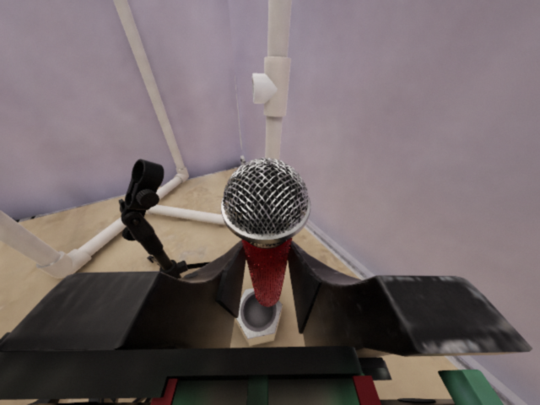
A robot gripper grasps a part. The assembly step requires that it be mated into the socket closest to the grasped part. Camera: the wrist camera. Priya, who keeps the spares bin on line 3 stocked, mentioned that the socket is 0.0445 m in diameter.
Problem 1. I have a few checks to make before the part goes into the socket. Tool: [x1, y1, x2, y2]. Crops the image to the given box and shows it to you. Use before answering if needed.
[170, 220, 330, 380]
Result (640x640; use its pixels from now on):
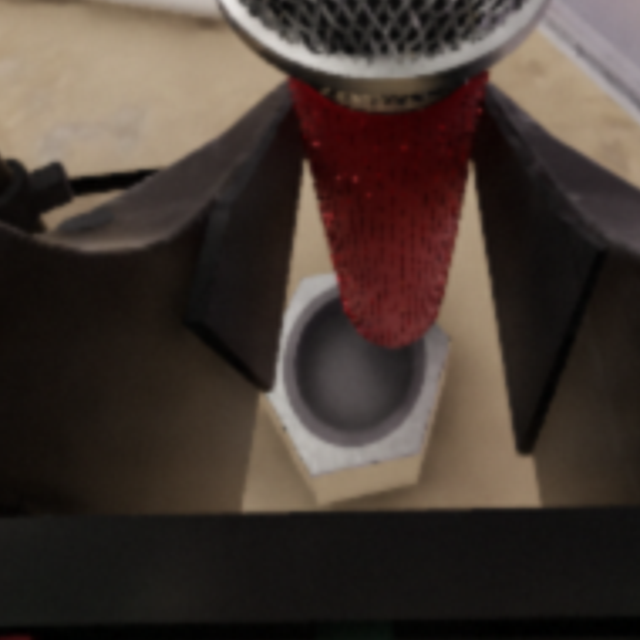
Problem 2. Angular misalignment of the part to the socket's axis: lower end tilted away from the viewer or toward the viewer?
Away
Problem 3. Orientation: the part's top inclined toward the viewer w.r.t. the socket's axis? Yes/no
Yes
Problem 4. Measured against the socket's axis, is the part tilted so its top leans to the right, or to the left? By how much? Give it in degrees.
1° left
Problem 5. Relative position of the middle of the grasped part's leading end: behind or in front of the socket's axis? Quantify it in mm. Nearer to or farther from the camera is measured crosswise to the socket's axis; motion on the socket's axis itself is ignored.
19.4 mm behind
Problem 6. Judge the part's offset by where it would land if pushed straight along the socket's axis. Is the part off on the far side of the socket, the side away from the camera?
Yes
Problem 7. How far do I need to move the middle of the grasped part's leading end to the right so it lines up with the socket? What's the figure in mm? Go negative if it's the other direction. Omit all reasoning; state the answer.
-15.3
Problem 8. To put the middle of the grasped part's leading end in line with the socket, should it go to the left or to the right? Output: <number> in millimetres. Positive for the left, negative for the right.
15.3
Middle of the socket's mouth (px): (354, 357)
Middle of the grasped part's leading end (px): (392, 290)
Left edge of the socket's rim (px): (294, 361)
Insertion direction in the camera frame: [-0.01, 0.79, 0.62]
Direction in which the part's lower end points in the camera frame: [0.00, 0.68, 0.73]
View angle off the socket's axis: 18°
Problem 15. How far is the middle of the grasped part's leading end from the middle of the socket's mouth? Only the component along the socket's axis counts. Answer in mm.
Unclear from this far: roughly 0 to 26 mm. A closer look would help.
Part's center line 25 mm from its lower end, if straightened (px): (393, 260)
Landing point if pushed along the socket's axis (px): (392, 297)
